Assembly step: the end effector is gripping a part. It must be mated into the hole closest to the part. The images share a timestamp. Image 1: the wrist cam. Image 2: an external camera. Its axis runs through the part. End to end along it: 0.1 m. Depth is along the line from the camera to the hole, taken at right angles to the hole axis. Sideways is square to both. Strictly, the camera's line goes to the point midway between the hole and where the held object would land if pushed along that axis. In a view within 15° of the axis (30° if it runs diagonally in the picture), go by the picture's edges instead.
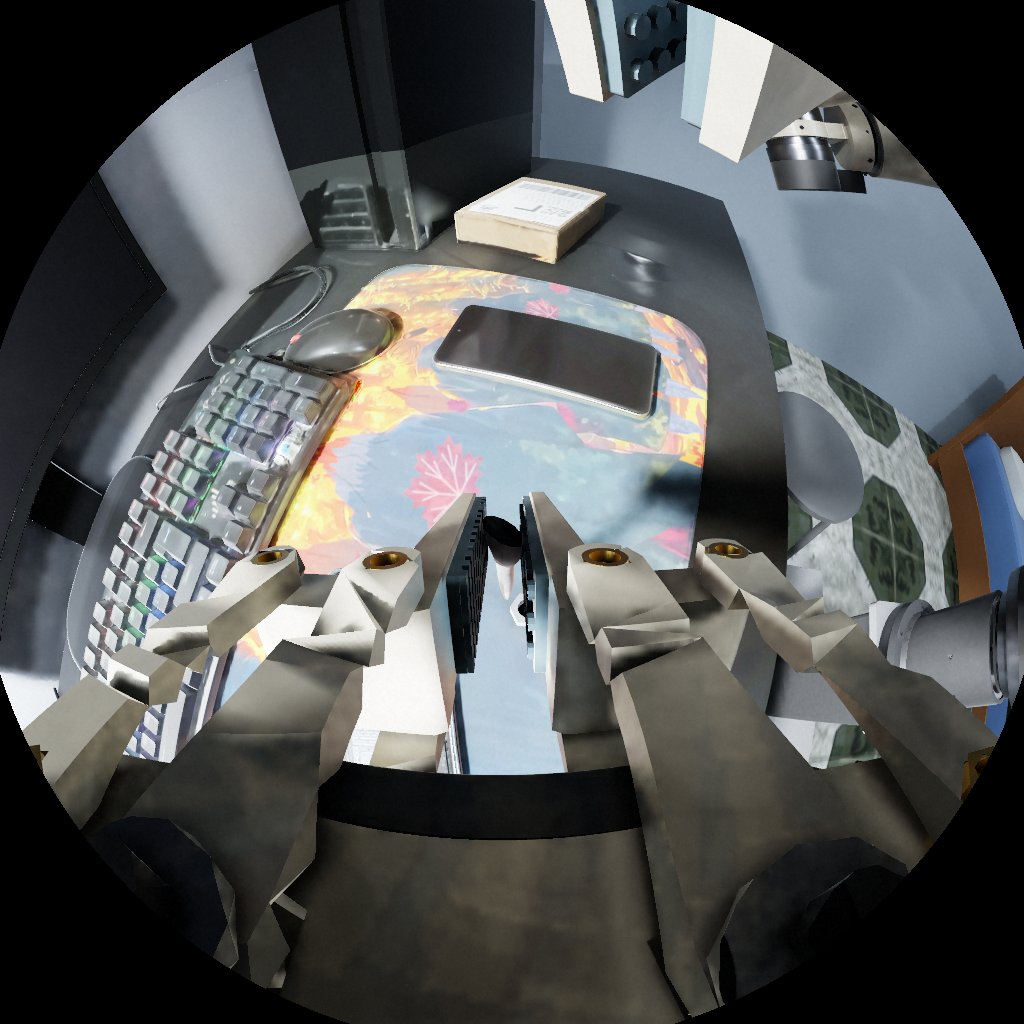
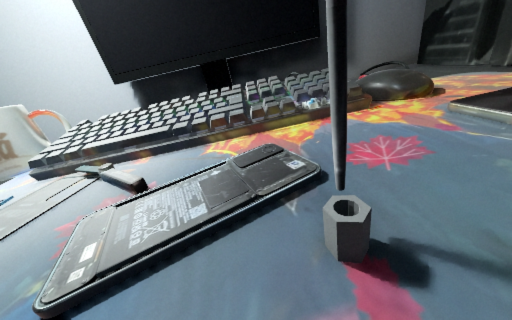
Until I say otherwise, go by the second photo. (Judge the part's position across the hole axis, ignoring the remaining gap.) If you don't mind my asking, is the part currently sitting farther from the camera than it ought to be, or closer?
farther
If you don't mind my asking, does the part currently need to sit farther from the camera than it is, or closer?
closer
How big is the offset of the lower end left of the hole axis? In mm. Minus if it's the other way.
2.1
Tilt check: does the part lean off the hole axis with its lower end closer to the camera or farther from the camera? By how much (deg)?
Farther, 0.4°
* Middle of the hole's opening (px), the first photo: (527, 608)
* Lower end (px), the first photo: (507, 596)
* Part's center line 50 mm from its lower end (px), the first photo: (505, 575)
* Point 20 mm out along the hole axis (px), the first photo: (528, 602)
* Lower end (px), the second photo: (340, 188)
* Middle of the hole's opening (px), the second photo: (346, 207)
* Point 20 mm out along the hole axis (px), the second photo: (346, 161)
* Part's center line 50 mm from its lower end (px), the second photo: (337, 60)
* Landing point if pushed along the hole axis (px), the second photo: (340, 189)
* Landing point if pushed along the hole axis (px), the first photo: (507, 596)
